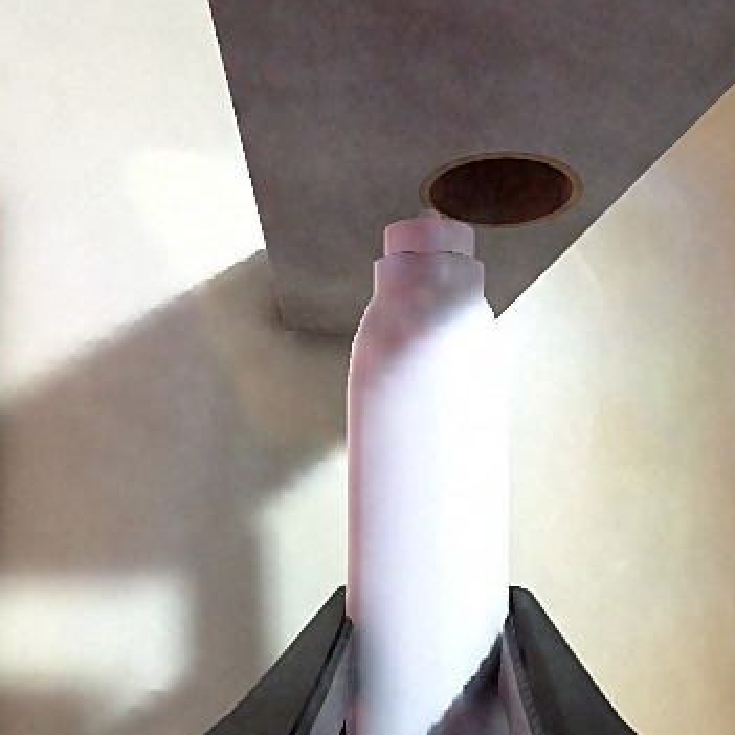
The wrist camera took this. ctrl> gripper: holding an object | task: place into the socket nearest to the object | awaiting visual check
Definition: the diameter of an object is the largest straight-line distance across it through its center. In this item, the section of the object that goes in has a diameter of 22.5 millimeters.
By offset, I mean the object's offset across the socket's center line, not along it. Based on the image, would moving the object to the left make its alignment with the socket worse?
Yes
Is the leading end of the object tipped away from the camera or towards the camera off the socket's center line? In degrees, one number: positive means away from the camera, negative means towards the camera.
-7
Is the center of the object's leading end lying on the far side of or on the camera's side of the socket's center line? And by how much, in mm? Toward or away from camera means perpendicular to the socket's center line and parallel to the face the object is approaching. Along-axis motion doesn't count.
12.1 mm to the camera's side
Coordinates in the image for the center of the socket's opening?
(500, 195)
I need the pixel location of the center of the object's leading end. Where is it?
(429, 209)
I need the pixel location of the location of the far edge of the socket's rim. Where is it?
(496, 225)
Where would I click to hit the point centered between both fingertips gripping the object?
(427, 622)
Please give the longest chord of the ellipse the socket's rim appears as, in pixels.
143
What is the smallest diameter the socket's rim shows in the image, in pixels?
67
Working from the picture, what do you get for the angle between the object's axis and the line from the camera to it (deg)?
72
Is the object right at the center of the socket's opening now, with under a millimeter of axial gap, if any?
no
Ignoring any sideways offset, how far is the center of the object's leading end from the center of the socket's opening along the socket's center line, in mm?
7.9 mm
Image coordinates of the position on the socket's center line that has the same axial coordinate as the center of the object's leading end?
(500, 241)
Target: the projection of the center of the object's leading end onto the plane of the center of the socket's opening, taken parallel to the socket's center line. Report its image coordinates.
(429, 157)
